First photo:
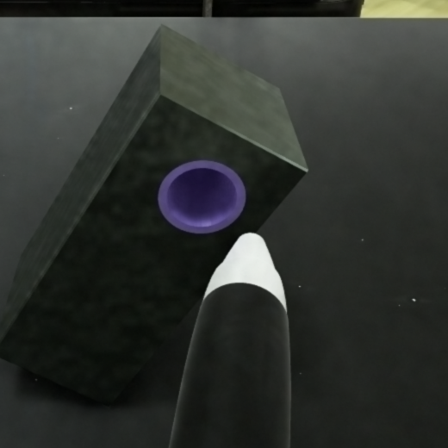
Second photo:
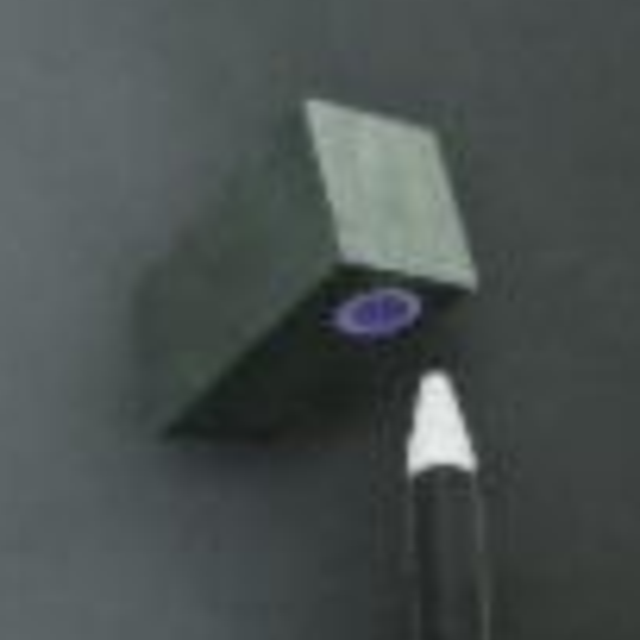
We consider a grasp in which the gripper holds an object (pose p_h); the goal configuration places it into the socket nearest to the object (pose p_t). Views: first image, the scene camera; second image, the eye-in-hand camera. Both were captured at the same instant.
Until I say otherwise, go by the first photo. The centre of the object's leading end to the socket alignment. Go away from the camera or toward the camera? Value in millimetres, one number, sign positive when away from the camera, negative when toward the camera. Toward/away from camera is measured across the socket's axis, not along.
0.1

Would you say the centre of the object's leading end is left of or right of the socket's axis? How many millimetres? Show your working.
Leading end at (251, 244), socket at (201, 198)
Gap along the axis ≈ 14.4 mm
Pushed straight in, it lands at (241, 192)
Its miss has a component of 40.6 px right
Scale that way ≈ 6.2 px/mm
Offset = 40.6 / 6.2 = 6.5 mm
Final answer: 6.5 mm right

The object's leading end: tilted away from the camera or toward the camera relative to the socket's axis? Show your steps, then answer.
If it were straight, the object would be seen about 36° from end-on
It's seen about 29° from end-on
Its back end leans 36 - 29 = 7° toward the camera, so its leading end points away from the camera
Final answer: away

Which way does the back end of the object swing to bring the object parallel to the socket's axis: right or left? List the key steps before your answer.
Leading end at (251, 244)
30 mm back along its center line: (236, 380)
If it were straight, that would be at (280, 406)
The difference has a component of 40.5 px left
At about 9.5 px/mm, that's 40.5 / 9.5 = 4.3 mm
Its back end leans asin(4.3 / 30) = 8° that way, so its leading end points right
Final answer: right
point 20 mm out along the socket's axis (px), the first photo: (207, 273)
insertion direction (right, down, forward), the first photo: [0.12, -0.52, 0.84]
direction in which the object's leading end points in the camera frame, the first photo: [0.28, -0.42, 0.86]
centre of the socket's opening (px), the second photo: (377, 312)
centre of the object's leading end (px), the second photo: (434, 379)
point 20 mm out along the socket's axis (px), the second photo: (402, 417)
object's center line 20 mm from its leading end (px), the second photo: (442, 486)
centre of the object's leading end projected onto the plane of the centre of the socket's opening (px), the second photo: (415, 304)

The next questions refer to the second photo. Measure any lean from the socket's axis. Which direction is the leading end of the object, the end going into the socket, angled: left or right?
right

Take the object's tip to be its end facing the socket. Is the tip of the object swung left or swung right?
It's swung right.
